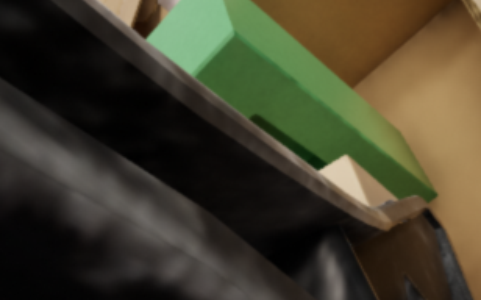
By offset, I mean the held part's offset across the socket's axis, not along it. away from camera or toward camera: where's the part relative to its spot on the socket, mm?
toward camera, 4.4 mm
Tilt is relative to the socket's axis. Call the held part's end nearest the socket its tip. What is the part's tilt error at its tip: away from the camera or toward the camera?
The tip is off by 13° toward the camera.
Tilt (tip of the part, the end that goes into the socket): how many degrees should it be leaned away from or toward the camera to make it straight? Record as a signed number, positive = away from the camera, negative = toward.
13°
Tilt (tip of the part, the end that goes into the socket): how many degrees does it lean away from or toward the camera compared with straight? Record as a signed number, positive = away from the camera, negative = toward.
-13°
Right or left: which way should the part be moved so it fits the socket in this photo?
left
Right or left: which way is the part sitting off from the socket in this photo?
right
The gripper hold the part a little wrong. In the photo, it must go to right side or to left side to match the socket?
Left side
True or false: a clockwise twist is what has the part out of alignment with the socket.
True
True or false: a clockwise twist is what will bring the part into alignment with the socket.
False
